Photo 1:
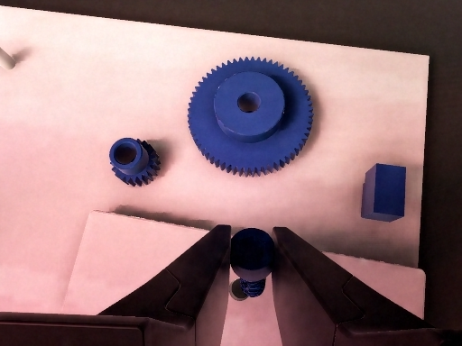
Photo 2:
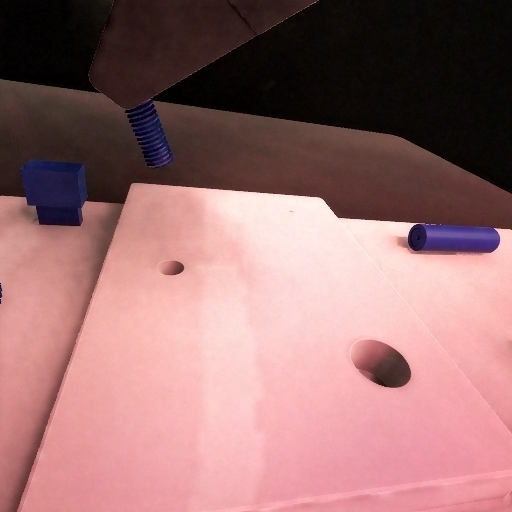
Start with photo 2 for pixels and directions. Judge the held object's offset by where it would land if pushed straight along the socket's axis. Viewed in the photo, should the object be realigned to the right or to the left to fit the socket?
Right
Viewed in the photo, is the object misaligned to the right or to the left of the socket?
Left
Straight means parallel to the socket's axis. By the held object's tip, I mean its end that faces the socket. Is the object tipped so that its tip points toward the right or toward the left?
Its tip points toward the right.
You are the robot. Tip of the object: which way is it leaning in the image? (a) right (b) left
a
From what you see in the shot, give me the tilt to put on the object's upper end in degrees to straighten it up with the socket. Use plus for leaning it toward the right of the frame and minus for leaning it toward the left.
22°
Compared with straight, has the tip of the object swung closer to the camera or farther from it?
farther
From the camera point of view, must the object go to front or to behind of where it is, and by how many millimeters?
To front, 5 mm
